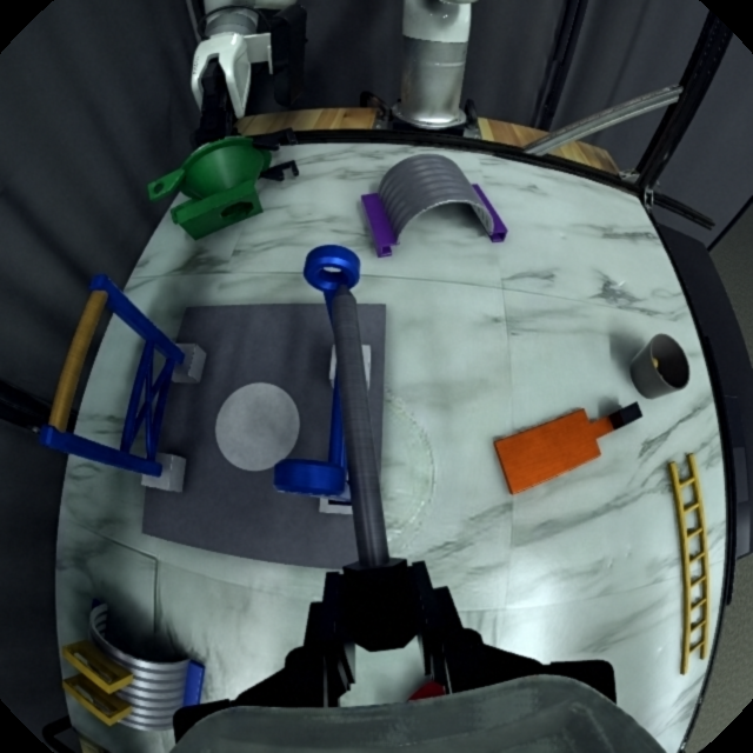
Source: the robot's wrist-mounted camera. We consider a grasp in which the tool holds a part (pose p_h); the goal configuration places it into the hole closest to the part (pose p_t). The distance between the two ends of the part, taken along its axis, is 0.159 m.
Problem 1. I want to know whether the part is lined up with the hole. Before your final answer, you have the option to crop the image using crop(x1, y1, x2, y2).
crop(270, 250, 390, 370)
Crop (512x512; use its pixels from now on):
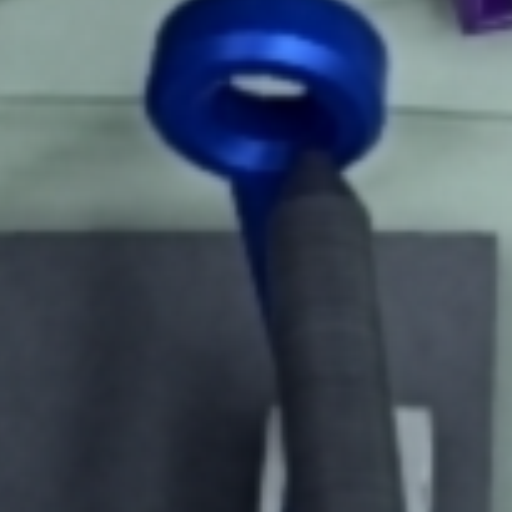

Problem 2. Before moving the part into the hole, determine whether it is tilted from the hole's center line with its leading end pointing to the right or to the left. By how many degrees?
9° left

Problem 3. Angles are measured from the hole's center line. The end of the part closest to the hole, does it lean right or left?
It leans left.

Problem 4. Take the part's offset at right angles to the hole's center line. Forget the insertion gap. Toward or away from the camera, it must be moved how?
Toward the camera

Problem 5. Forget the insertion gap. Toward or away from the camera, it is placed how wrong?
Too far away from the camera
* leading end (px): [311, 157]
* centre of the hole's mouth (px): [262, 125]
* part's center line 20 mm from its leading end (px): [326, 305]
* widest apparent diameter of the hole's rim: 142 px
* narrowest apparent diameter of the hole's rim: 86 px
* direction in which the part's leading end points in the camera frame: [-0.13, -0.93, 0.35]
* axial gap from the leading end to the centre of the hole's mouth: 2.5 mm
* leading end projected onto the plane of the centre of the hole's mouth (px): [313, 140]
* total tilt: 10°
